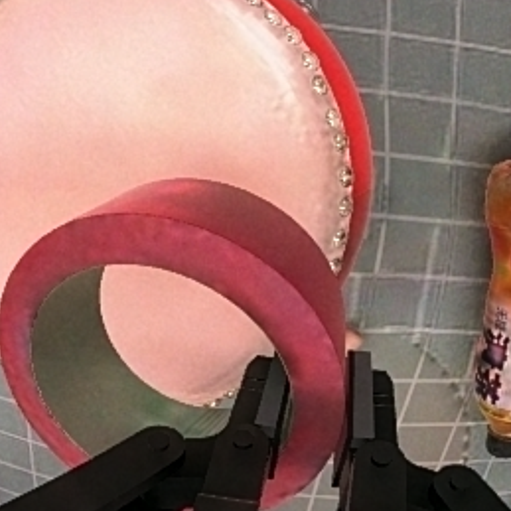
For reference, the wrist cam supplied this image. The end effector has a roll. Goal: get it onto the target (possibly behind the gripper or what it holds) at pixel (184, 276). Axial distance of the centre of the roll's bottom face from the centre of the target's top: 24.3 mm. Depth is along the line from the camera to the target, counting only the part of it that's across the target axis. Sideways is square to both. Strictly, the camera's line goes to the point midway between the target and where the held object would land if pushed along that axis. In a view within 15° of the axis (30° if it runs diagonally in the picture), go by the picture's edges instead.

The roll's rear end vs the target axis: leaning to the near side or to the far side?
Far side
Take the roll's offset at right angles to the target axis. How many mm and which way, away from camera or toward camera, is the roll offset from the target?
2.8 mm away from the camera.
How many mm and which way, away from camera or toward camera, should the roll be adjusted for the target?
2.8 mm toward the camera.
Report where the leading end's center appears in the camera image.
(197, 320)
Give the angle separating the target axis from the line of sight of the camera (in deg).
21.5
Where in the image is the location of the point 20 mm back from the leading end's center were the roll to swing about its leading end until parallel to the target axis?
(185, 344)
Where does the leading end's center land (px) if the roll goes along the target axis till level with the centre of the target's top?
(208, 297)
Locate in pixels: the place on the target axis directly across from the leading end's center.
(169, 296)
